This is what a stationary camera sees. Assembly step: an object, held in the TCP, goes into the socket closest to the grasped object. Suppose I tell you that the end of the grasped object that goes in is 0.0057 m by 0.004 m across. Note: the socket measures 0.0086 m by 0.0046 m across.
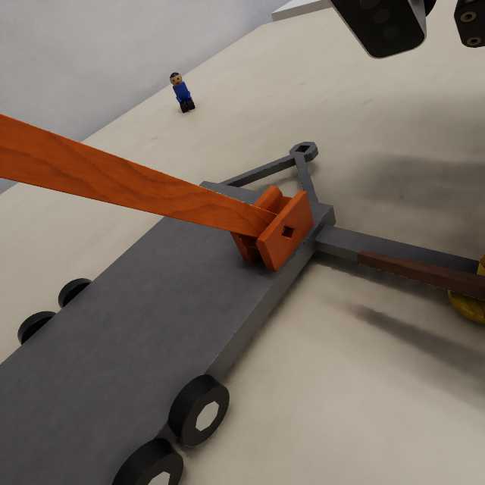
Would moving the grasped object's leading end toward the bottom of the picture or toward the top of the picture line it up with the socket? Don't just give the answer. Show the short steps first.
Leading end at (359, 256), socket at (288, 232)
Gap along the axis ≈ 32.0 mm
Pushed straight in, it lands at (288, 235)
Its miss has a component of 3.8 px toward the bottom of the picture
Scale that way ≈ 2.29 px/mm
Offset = 3.8 / 2.29 = 1.7 mm
=> up
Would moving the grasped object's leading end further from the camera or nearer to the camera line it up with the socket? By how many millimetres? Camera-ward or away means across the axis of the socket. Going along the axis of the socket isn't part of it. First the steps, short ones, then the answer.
Leading end at (359, 256), socket at (288, 232)
Gap along the axis ≈ 32.0 mm
Pushed straight in, it lands at (288, 235)
Its miss has a component of 0.7 px further from the camera
Scale that way ≈ 1.19 px/mm
Offset = 0.7 / 1.19 = 0.6 mm
=> 0.6 mm nearer
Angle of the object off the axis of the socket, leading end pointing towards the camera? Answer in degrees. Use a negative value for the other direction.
-7
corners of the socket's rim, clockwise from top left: (285, 225), (295, 228), (292, 238), (282, 236)
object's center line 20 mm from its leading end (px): (417, 270)
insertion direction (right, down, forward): [-0.74, -0.25, 0.62]
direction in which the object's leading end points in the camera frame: [-0.67, -0.20, 0.71]
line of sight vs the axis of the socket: 59 degrees
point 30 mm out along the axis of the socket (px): (355, 250)
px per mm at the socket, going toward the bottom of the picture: 2.3
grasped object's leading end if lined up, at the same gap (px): (360, 252)
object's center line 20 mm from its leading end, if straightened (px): (418, 273)
